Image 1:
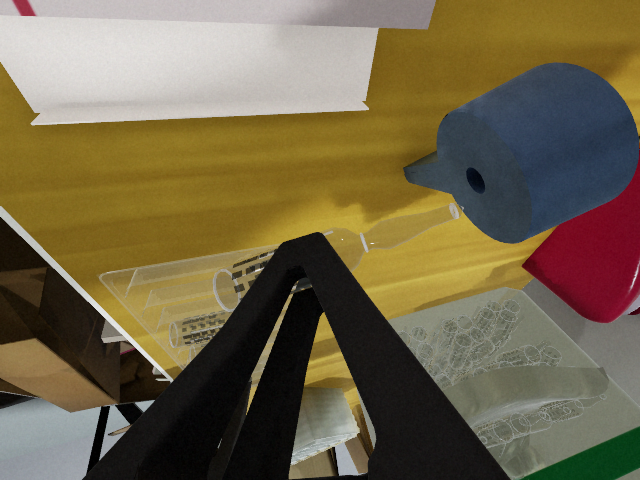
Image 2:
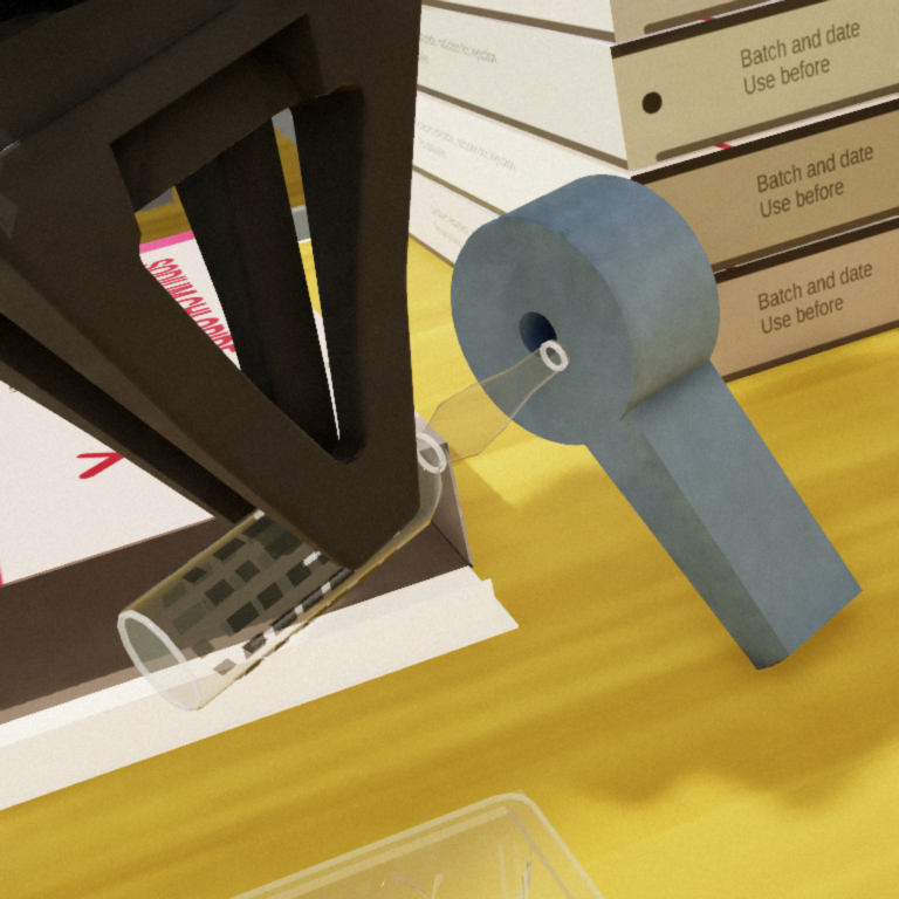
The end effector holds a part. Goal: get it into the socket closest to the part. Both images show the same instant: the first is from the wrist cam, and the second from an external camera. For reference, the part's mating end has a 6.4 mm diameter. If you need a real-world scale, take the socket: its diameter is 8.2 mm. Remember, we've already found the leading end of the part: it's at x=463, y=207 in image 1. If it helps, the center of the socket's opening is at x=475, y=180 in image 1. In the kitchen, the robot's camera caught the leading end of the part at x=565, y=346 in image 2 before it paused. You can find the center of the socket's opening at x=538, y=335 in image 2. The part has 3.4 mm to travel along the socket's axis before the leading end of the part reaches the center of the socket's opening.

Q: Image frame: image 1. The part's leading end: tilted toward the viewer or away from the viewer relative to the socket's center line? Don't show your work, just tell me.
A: Toward
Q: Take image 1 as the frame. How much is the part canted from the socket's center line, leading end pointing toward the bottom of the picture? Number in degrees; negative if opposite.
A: 7
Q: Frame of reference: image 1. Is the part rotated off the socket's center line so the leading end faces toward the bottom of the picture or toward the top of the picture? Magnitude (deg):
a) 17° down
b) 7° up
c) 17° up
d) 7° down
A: d
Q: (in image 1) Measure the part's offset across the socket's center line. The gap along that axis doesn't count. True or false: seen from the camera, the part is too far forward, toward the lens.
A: False
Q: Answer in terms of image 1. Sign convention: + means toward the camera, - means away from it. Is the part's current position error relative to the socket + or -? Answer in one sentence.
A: The error is -.
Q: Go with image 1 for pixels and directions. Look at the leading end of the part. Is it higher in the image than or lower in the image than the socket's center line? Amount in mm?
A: 5.6 mm lower
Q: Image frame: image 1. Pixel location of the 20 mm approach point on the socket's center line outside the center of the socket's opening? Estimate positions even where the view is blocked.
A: x=409, y=213
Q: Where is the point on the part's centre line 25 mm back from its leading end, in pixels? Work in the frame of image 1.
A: x=384, y=235
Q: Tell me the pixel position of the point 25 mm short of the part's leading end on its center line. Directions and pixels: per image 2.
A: x=460, y=428
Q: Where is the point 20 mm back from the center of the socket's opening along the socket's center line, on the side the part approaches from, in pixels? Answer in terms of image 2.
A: x=454, y=382
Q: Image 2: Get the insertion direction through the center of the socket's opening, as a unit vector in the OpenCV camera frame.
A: [0.69, -0.41, 0.60]
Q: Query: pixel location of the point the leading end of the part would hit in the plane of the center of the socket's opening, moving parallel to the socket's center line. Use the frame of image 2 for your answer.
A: x=579, y=338
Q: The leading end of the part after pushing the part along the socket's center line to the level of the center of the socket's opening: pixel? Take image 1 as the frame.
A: x=474, y=202
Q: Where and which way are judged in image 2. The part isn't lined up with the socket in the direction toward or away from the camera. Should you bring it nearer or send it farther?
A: Farther
